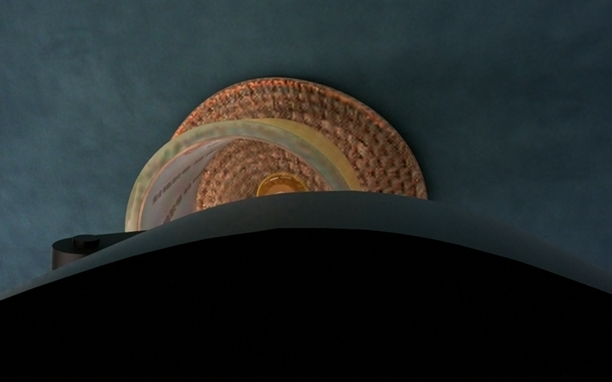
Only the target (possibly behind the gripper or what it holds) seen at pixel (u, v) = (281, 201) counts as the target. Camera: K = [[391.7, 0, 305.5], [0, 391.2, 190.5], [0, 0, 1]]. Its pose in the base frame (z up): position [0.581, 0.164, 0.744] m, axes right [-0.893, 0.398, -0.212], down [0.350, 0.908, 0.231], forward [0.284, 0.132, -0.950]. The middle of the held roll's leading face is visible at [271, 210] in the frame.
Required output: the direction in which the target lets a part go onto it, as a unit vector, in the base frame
[0.00, 0.00, -1.00]
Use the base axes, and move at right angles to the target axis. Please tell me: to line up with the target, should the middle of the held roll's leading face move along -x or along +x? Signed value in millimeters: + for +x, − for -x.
-0.2
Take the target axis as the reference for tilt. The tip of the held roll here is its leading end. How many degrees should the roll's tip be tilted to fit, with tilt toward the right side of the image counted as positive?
4.7°
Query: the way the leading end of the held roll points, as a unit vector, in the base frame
[0.09, 0.00, -1.00]
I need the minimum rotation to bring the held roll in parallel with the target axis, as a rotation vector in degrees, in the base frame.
[0, 5, 0]
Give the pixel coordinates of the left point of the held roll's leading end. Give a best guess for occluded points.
[185, 206]
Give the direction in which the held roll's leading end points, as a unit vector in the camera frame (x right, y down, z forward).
[0.13, -0.20, 0.97]
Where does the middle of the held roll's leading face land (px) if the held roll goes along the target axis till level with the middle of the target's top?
[281, 201]
